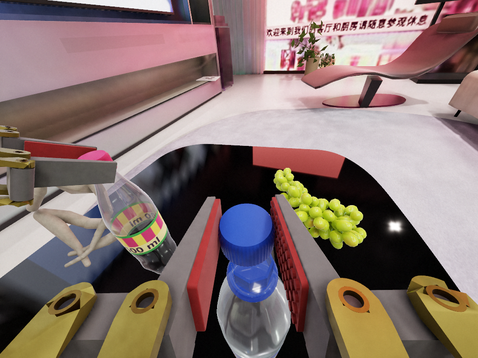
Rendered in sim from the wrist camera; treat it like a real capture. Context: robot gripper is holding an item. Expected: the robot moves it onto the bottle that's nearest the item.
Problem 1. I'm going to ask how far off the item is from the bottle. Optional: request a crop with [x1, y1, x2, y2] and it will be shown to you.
[190, 180, 320, 310]
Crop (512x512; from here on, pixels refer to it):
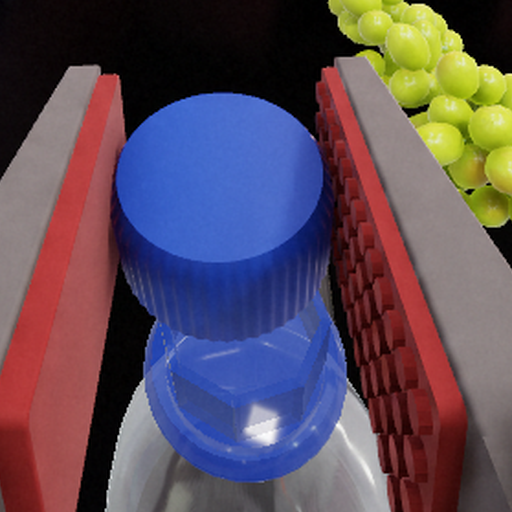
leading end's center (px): (224, 237)
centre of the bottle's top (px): (242, 312)
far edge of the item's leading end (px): (220, 154)
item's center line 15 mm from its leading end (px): (219, 172)
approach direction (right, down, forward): [0.06, 0.77, 0.63]
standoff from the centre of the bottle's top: 7.2 mm
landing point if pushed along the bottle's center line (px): (225, 263)
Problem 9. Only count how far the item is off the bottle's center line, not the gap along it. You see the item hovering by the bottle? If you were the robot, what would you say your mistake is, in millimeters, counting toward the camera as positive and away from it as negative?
-7.7 mm
